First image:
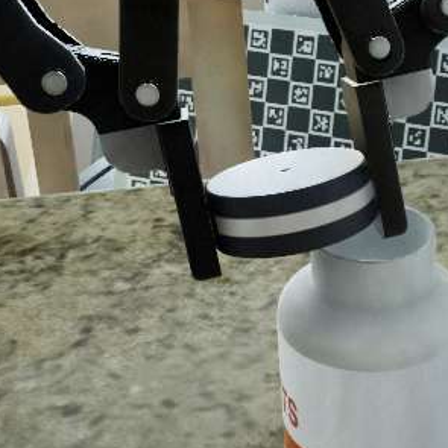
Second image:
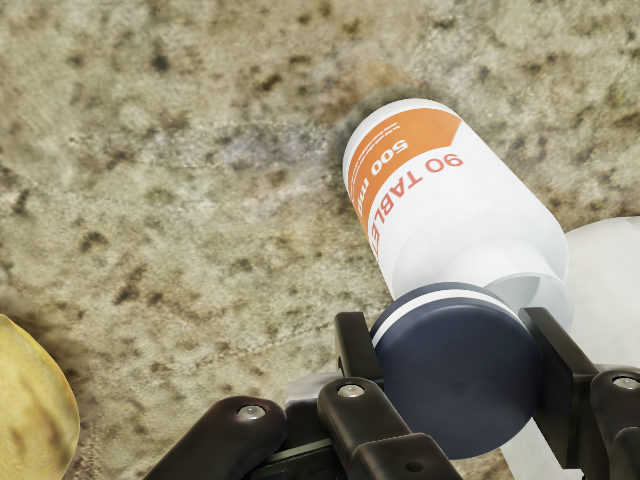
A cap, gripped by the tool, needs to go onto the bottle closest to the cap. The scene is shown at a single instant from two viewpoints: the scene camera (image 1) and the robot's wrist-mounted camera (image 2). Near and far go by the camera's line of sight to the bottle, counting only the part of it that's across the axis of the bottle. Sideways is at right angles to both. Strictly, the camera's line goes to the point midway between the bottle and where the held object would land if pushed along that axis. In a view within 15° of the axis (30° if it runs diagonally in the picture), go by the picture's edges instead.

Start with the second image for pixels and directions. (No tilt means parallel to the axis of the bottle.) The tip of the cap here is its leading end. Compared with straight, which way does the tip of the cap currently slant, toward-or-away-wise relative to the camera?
Away from the camera

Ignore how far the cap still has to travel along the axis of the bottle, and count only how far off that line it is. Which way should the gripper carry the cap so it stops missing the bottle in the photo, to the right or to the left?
It should carry it to the right.
